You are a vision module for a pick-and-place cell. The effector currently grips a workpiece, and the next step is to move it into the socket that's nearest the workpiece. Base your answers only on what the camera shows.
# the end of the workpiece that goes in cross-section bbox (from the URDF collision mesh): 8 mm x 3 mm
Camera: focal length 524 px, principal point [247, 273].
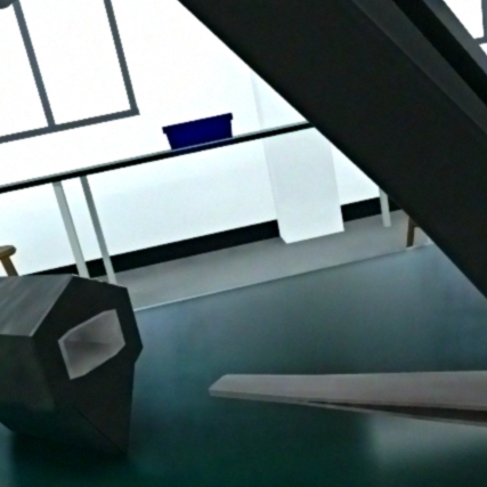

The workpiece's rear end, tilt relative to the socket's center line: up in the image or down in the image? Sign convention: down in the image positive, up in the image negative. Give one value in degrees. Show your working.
Leading end at [218, 384]
30 mm back along its center line: [391, 393]
If it were straight, that would be at [398, 404]
The difference has a component of 11.2 px up in the image
At about 7.62 px/mm, that's 11.2 / 7.62 = 1.5 mm
Its rear end leans asin(1.5 / 30) = 3° that way, so its leading end points down in the image
Final answer: -3

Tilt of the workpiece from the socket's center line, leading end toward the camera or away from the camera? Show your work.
If it were straight, the workpiece would be seen about 55° from end-on
It's seen about 50° from end-on
Its rear end leans 55 - 50 = 5° toward the camera, so its leading end points away from the camera
Final answer: Away

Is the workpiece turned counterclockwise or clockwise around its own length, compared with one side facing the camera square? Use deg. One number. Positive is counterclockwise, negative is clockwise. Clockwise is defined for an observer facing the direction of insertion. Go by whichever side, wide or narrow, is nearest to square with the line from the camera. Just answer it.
30

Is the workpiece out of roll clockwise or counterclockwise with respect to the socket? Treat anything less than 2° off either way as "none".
none

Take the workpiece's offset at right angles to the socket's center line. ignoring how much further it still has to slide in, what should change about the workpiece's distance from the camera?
make it farther

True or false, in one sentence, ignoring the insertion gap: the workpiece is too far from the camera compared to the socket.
False, it is not too far from the camera.

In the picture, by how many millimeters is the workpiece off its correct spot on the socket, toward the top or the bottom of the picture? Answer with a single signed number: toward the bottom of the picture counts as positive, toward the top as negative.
+5.6 mm

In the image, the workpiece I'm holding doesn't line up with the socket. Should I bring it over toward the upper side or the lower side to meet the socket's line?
upper
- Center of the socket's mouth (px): [93, 342]
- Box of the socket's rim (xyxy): [61, 310, 122, 377]
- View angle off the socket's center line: 42°
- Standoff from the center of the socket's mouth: 32.1 mm
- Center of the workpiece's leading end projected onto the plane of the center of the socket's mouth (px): [87, 370]
